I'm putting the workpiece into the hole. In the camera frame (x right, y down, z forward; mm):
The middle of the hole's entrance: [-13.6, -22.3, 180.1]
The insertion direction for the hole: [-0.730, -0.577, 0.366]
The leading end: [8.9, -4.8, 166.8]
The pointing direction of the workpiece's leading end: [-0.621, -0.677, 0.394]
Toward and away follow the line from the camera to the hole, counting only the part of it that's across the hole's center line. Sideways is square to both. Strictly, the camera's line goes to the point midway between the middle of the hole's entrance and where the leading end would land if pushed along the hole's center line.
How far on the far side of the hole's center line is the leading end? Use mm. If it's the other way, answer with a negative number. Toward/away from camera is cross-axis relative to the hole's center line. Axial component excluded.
-2

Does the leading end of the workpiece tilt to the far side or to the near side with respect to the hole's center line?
far side

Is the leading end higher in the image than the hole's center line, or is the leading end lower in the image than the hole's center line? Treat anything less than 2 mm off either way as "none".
none

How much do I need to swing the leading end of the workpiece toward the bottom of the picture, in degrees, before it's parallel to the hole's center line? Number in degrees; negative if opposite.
+8
